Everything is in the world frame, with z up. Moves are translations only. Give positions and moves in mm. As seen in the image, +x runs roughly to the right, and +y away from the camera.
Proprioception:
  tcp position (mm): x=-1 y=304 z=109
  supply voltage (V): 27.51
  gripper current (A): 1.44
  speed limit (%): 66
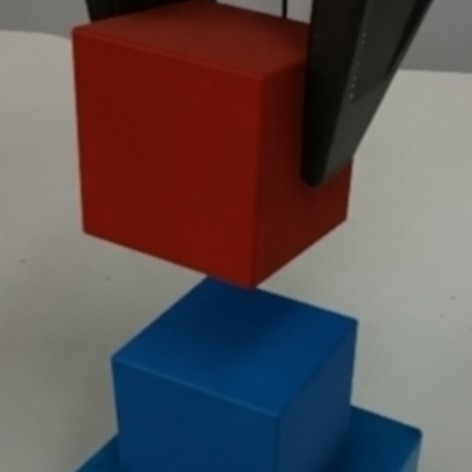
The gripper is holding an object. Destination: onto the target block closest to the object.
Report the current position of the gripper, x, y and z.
x=-1 y=304 z=109

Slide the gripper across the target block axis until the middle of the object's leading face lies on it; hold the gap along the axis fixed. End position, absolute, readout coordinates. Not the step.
x=2 y=303 z=109
